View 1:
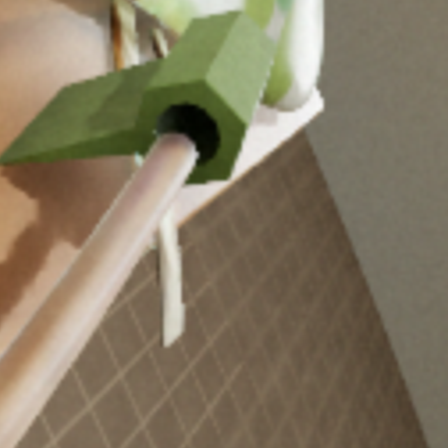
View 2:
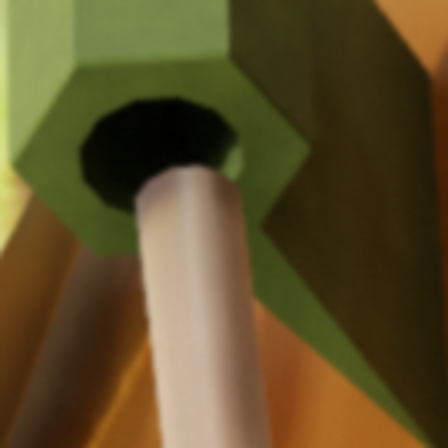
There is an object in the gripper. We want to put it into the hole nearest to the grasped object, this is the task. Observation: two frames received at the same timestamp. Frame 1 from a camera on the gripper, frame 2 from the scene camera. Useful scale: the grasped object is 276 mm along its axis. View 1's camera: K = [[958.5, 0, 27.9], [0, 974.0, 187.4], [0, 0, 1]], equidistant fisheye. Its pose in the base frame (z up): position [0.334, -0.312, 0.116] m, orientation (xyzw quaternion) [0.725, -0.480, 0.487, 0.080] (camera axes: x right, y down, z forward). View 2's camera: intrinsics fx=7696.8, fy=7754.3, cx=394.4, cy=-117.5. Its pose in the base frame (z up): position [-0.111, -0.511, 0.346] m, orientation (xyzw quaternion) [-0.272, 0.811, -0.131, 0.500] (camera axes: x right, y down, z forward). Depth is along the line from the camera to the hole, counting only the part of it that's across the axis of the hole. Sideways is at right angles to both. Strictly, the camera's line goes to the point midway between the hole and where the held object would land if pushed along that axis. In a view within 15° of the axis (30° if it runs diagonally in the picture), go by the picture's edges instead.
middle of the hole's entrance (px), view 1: (187, 135)
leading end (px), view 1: (176, 151)
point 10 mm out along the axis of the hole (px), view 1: (176, 155)
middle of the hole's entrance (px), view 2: (161, 158)
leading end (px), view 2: (188, 199)
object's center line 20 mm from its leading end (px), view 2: (206, 376)
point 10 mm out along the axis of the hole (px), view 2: (163, 240)
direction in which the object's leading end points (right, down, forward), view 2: [-0.10, -0.70, 0.71]
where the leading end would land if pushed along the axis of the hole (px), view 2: (187, 163)
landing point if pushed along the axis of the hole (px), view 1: (180, 143)

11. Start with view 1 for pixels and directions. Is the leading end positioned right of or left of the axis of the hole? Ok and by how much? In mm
left, 0.5 mm

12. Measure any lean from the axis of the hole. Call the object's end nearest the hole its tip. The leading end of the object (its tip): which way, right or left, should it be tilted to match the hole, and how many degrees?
Left, 2.9°

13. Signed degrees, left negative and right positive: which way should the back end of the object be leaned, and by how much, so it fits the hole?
+2.9°

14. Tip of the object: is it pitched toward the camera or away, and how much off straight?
Toward, 3.7°

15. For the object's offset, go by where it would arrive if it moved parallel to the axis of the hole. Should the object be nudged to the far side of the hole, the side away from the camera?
No

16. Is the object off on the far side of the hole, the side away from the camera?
Yes
